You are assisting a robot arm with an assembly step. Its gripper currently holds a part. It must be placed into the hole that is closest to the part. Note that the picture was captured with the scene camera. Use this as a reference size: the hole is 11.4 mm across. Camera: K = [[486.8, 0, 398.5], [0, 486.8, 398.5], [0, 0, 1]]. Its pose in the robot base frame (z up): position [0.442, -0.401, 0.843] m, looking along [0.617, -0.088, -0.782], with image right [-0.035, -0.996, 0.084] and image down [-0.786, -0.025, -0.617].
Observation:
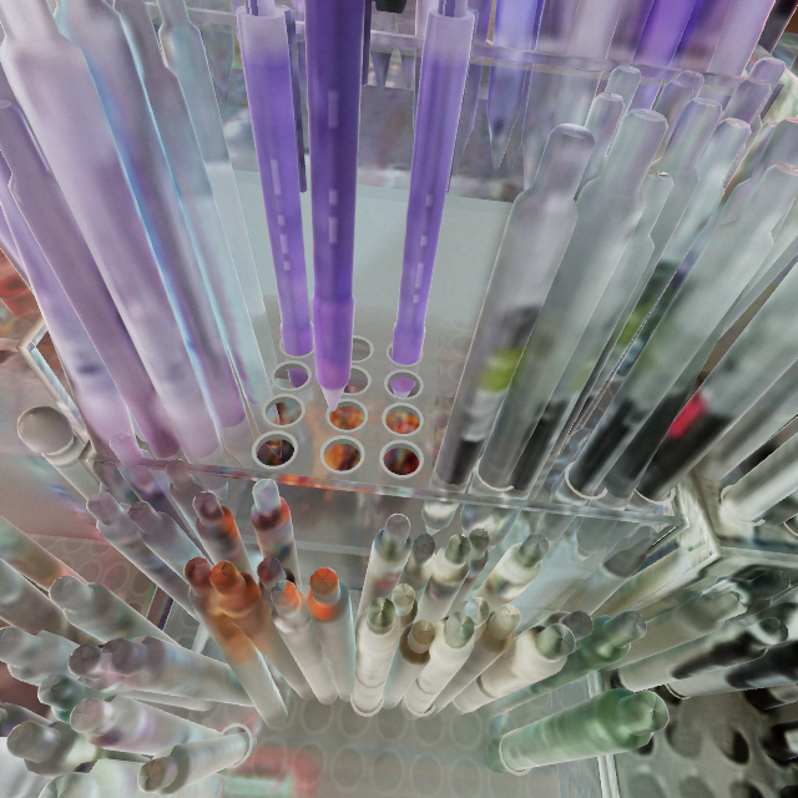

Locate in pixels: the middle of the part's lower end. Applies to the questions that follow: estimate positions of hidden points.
[333, 410]
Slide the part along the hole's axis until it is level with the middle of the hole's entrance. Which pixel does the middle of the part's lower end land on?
[333, 412]
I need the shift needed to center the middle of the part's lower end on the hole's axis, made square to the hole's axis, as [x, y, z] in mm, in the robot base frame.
[-1.0, -4.6, 0.0]
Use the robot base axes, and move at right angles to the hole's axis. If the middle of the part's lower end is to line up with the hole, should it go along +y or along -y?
-y
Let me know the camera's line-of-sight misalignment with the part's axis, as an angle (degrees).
41°
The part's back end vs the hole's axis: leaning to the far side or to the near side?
Far side
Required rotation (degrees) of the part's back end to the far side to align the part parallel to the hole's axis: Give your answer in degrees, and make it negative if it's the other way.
-4
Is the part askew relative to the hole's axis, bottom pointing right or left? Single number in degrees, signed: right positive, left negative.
-1
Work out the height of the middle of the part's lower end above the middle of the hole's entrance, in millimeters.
1 mm
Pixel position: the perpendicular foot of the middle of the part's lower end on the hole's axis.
[347, 413]
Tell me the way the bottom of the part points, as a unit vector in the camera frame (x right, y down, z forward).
[-0.10, 0.68, 0.73]
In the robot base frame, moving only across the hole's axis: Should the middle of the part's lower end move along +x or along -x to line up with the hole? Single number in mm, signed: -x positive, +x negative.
1
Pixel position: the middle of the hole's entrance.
[347, 414]
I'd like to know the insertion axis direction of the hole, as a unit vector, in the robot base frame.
[0.00, 0.00, -1.00]
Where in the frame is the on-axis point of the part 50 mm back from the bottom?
[333, 279]
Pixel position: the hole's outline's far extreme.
[346, 400]
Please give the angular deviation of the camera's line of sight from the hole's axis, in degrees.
36°
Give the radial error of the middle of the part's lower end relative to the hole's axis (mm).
5 mm
